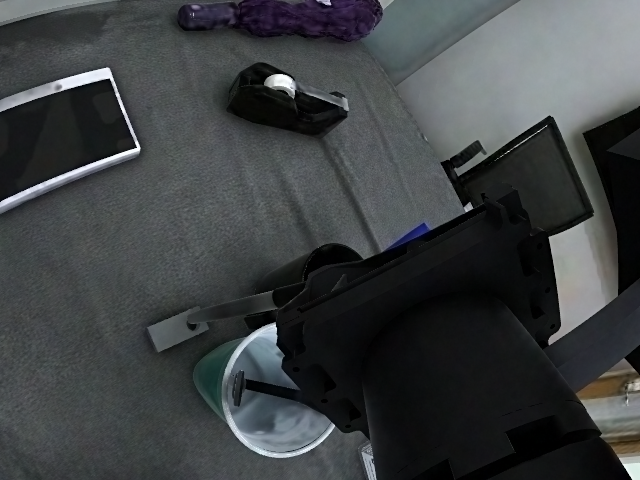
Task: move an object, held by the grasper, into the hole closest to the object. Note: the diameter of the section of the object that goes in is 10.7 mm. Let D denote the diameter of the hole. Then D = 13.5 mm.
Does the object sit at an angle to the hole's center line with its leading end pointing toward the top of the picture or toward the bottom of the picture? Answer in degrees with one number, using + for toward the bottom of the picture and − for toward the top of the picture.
7
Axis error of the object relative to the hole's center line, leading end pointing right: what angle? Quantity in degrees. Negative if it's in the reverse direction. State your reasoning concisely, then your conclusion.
Leading end at (190, 319)
50 mm back along its center line: (225, 309)
If it were straight, that would be at (205, 315)
The difference has a component of 20.6 px right
At about 1.24 px/mm, that's 20.6 / 1.24 = 16.6 mm
Its tail end leans asin(16.6 / 50) = 19° that way, so its leading end points left
Final answer: -19
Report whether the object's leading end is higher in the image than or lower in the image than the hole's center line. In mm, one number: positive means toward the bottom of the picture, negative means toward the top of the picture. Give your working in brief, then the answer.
Leading end at (190, 319), hole at (193, 323)
Gap along the axis ≈ 10.3 mm
Pushed straight in, it lands at (187, 319)
Its miss has a component of 3.0 px toward the top of the picture
Scale that way ≈ 1.09 px/mm
Offset = 3.0 / 1.09 = 2.8 mm
Final answer: -2.8
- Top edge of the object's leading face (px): (190, 314)
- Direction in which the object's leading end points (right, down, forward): [-0.81, 0.31, 0.50]
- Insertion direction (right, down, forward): [-0.58, 0.27, 0.77]
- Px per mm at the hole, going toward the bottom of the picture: 1.1
